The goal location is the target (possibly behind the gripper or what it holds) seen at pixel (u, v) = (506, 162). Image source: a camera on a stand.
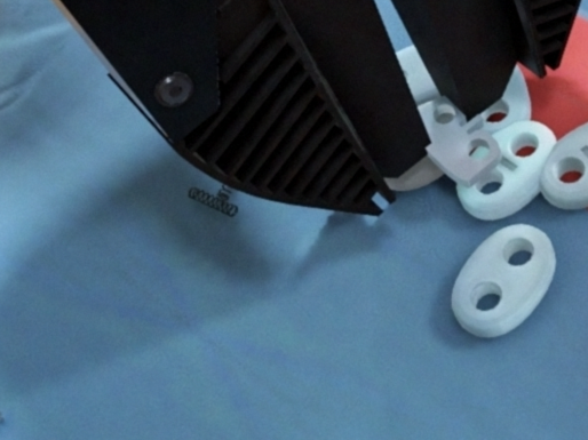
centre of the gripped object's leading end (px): [458, 142]
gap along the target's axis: 2.7 mm
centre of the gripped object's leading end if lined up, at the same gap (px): [503, 155]
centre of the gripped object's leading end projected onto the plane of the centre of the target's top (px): [461, 150]
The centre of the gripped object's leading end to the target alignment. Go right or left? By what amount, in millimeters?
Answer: 7.3 mm right
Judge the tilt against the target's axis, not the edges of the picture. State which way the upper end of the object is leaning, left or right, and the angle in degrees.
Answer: Right, 4 degrees
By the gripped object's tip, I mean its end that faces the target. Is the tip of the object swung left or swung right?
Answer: It's swung left.
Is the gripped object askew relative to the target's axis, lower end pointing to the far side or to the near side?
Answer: far side
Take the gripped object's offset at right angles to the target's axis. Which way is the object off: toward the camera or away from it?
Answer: Away from the camera, 6.4 mm.
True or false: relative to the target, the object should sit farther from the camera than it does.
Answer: False
